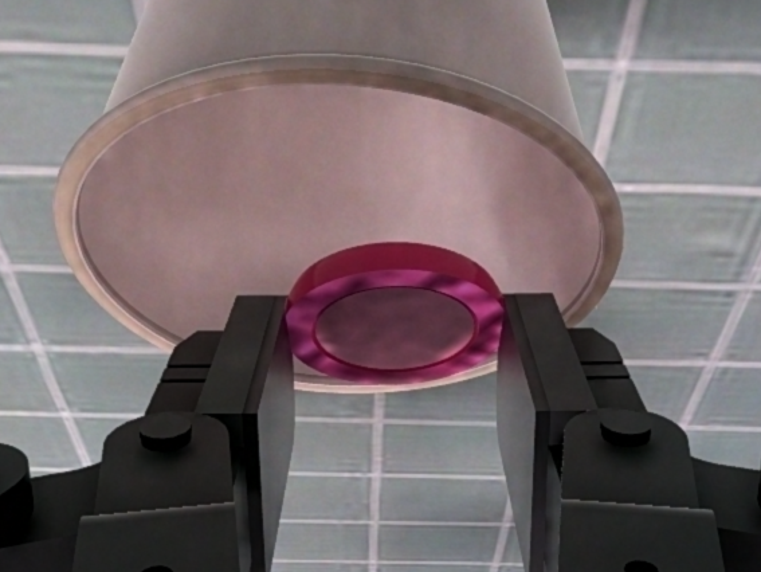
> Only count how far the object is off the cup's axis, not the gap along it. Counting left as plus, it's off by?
-7.1 mm

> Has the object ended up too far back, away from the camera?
Yes

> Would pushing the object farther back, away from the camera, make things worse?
Yes
